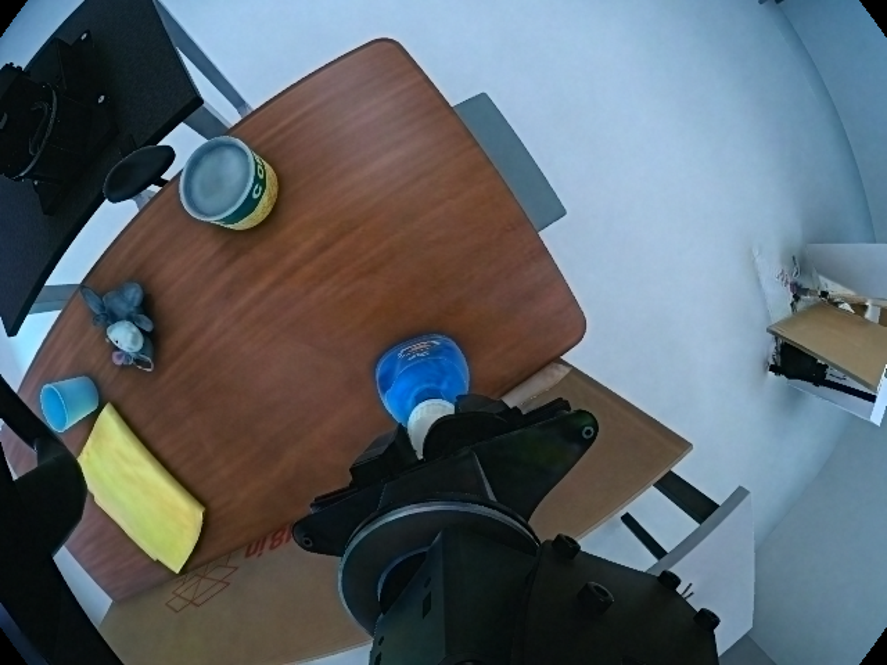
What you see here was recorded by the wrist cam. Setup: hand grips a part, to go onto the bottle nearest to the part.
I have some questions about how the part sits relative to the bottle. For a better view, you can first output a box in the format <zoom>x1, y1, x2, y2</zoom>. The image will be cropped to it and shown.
<zoom>370, 330, 510, 470</zoom>
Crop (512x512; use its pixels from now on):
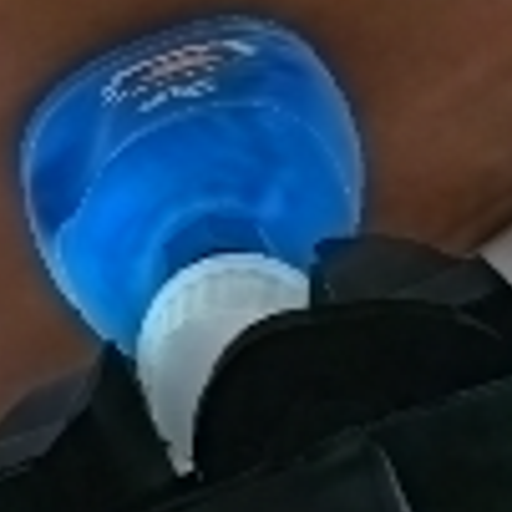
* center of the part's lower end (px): (240,349)
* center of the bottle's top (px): (227,301)
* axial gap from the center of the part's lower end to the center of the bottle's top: 26.0 mm
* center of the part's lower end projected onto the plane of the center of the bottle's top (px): (223,283)

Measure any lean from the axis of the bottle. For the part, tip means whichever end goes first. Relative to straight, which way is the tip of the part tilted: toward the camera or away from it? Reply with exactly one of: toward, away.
away

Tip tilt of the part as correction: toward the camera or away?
As correction, the tip should be tilted 12° toward the camera.

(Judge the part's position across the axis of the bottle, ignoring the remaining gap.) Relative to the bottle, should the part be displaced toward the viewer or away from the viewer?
Away from the viewer

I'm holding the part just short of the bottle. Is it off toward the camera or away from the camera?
It's off toward the camera.
